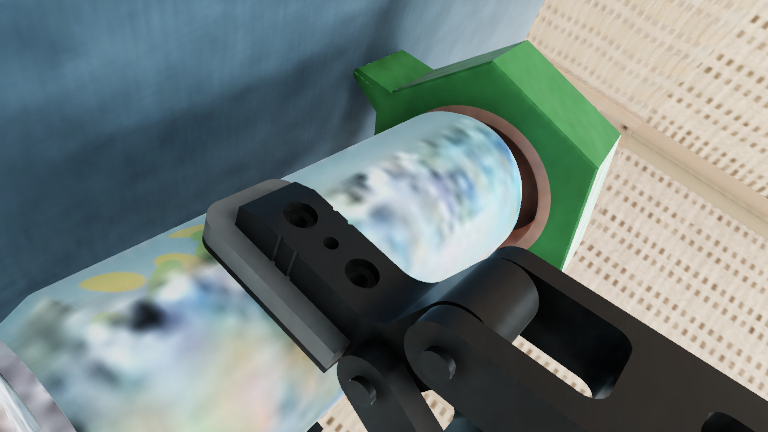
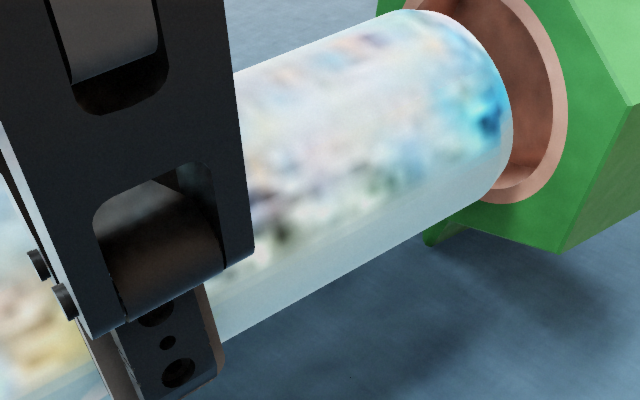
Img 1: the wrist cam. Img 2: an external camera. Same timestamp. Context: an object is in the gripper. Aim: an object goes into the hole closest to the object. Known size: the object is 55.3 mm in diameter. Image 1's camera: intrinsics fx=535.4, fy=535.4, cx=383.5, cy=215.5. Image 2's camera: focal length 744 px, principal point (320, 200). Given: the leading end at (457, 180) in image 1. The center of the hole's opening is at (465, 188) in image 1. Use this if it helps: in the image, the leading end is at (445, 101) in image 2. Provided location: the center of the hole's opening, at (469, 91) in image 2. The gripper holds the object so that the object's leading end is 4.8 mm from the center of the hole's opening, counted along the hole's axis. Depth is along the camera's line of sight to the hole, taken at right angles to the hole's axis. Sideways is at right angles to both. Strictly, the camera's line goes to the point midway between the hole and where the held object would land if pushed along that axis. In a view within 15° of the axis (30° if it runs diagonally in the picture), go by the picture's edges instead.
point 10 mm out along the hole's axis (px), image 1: (453, 199)
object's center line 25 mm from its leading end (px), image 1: (421, 205)
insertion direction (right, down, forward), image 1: [0.53, -0.44, 0.72]
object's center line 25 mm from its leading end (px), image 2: (372, 135)
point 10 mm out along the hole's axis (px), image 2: (442, 101)
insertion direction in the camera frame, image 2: [0.82, -0.35, 0.45]
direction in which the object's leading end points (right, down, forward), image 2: [0.82, -0.41, 0.40]
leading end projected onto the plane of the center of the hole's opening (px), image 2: (458, 96)
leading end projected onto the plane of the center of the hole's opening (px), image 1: (463, 175)

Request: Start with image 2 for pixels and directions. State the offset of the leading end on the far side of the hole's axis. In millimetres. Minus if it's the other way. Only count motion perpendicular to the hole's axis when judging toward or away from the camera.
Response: 5.4

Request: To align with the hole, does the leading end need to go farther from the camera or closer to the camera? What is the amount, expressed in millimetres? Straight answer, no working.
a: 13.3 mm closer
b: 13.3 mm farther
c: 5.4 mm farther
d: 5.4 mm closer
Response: d

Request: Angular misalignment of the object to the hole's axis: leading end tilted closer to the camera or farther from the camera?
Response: closer

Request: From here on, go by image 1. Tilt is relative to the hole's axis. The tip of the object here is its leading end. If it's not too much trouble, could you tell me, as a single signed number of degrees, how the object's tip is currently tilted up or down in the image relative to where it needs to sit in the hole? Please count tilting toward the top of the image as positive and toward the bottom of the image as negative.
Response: -4.6°

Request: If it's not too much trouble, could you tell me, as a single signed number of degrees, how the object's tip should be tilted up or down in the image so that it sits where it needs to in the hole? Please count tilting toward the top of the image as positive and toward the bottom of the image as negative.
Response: +4.6°
